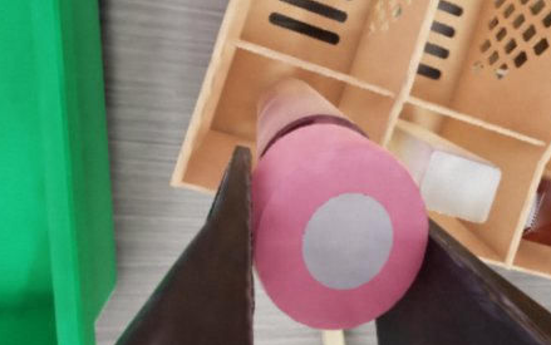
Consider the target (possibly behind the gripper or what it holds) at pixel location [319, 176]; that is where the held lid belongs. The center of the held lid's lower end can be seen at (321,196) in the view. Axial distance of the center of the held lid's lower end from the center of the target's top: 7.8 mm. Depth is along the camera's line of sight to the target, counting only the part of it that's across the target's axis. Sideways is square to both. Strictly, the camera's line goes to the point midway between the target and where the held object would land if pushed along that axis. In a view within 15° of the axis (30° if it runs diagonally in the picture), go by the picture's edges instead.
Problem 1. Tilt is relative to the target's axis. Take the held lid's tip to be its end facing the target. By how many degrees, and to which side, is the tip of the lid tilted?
4.7° to the left
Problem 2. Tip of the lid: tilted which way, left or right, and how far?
4.7° to the left
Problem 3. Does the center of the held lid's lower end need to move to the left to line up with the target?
no
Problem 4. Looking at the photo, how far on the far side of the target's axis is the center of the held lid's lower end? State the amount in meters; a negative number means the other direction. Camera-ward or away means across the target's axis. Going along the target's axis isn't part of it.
0.0022
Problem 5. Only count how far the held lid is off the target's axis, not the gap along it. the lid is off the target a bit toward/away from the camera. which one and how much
away, 2.2 mm
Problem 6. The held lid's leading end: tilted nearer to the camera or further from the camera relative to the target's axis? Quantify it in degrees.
further, 1.4°
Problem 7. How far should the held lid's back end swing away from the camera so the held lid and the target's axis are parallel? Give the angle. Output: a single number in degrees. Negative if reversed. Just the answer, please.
1.4
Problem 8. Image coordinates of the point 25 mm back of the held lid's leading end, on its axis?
(348,241)
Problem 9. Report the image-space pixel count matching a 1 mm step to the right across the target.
3.1
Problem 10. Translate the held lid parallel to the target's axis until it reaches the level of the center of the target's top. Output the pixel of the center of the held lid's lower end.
(316,185)
